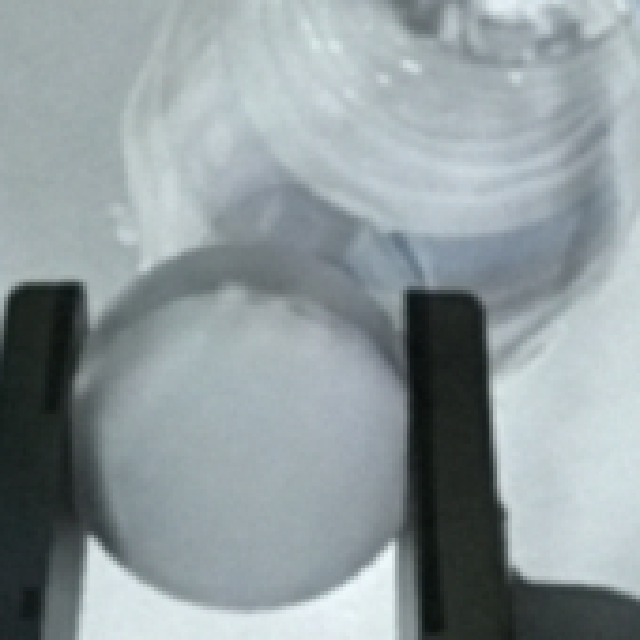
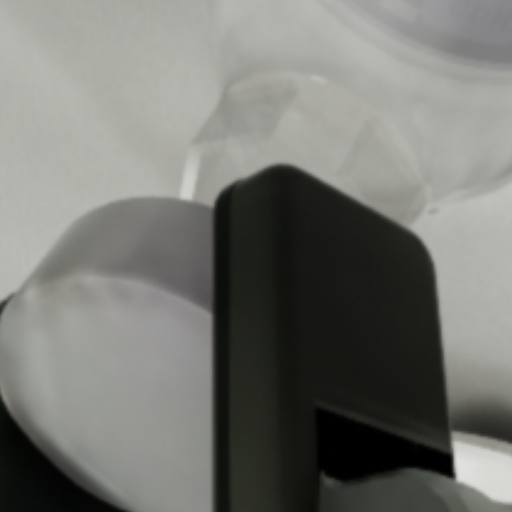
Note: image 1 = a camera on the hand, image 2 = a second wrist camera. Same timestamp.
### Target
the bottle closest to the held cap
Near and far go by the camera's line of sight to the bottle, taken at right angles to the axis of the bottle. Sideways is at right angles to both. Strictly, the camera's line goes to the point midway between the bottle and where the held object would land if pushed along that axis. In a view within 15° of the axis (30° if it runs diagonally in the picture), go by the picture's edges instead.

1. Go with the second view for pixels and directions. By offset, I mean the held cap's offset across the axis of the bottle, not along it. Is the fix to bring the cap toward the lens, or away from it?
Away from the lens, 1 mm.
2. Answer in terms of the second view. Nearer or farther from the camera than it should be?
nearer
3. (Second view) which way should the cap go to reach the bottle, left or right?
right
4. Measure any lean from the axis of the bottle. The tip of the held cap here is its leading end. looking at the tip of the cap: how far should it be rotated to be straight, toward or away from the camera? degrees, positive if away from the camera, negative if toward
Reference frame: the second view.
-13.0°
